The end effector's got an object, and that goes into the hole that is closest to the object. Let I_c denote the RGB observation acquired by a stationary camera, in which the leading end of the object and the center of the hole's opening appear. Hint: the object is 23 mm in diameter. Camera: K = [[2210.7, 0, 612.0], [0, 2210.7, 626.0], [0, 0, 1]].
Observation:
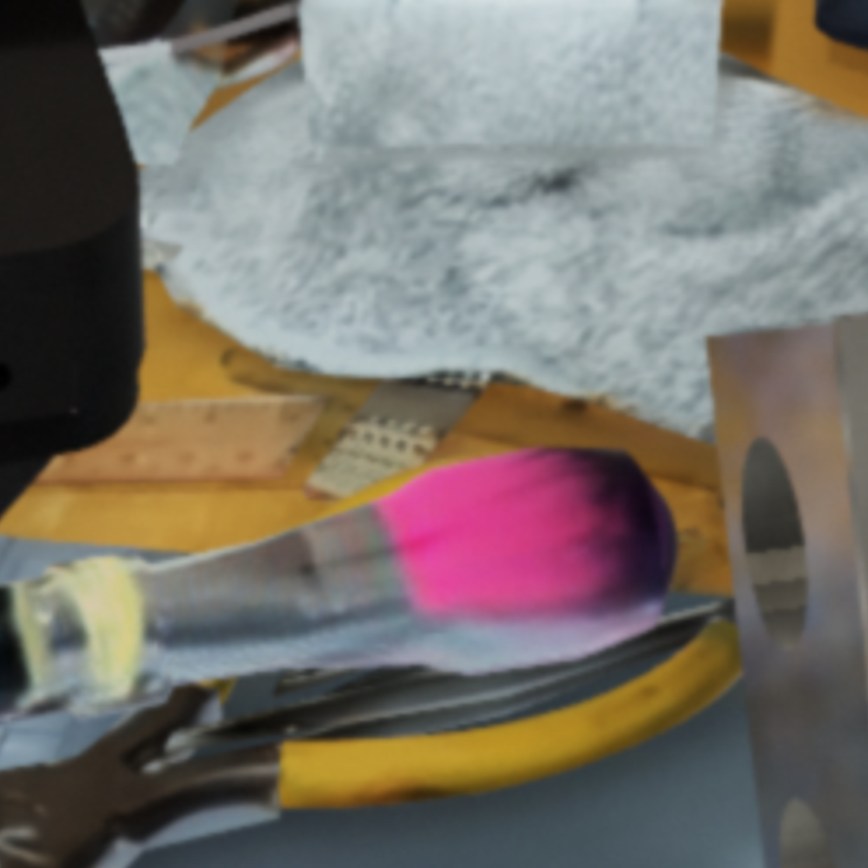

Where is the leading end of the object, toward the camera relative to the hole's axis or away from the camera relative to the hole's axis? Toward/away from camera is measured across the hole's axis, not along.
toward

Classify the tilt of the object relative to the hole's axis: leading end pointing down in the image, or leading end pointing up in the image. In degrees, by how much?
2.4 degrees up

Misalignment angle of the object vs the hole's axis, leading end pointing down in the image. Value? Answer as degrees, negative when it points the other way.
-2.4

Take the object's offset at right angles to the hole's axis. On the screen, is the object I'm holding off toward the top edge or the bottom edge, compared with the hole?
top

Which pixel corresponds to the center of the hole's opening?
(773, 545)

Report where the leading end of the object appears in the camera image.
(667, 532)

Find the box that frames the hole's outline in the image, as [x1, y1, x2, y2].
[741, 437, 807, 650]

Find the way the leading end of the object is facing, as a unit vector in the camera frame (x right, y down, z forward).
[0.95, -0.18, 0.25]

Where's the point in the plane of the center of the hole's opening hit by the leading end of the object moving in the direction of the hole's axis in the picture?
(778, 517)

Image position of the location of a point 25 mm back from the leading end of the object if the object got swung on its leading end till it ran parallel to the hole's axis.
(440, 564)

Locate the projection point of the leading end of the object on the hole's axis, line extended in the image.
(663, 560)

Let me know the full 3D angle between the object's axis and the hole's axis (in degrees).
3.7
